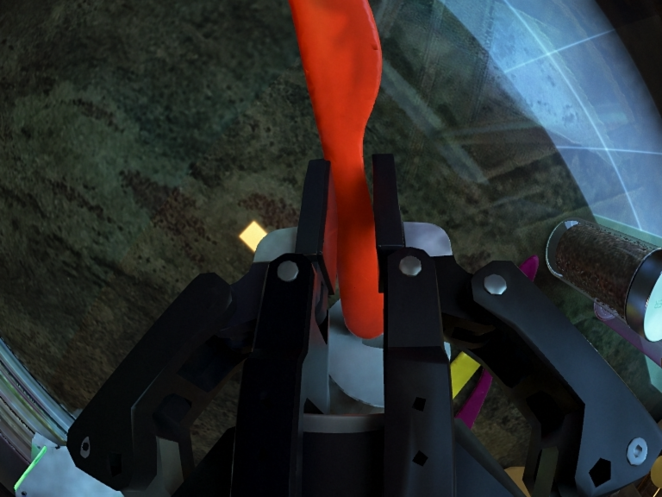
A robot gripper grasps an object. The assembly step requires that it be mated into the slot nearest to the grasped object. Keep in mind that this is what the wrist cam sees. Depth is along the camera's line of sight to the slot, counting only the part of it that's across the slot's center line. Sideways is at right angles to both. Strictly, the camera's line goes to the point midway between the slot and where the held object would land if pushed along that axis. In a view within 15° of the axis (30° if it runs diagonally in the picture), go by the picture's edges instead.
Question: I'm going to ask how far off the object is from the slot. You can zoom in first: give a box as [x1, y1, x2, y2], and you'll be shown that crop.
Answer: [290, 190, 480, 380]
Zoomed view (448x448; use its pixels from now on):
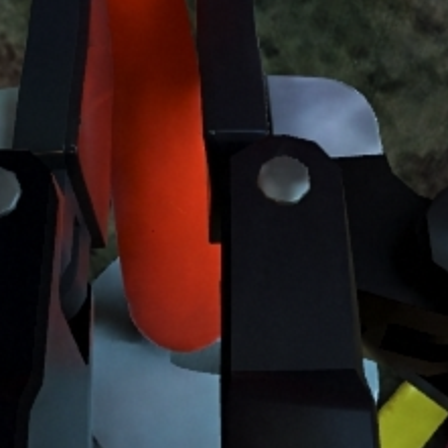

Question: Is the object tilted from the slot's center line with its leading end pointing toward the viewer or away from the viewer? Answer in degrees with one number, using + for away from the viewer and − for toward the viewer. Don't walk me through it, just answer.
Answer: -4.7

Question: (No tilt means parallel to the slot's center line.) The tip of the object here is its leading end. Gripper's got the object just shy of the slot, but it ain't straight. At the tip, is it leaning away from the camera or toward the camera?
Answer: Toward

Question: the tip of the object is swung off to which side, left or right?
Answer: right

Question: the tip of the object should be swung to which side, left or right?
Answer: left

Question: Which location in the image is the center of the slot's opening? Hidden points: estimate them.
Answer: [227, 358]

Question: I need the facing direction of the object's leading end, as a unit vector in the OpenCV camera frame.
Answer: [0.15, 0.80, 0.58]

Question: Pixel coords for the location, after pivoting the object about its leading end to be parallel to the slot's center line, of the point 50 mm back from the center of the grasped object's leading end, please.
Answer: [245, 187]

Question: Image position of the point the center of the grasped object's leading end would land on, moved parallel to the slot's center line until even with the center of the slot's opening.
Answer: [187, 350]
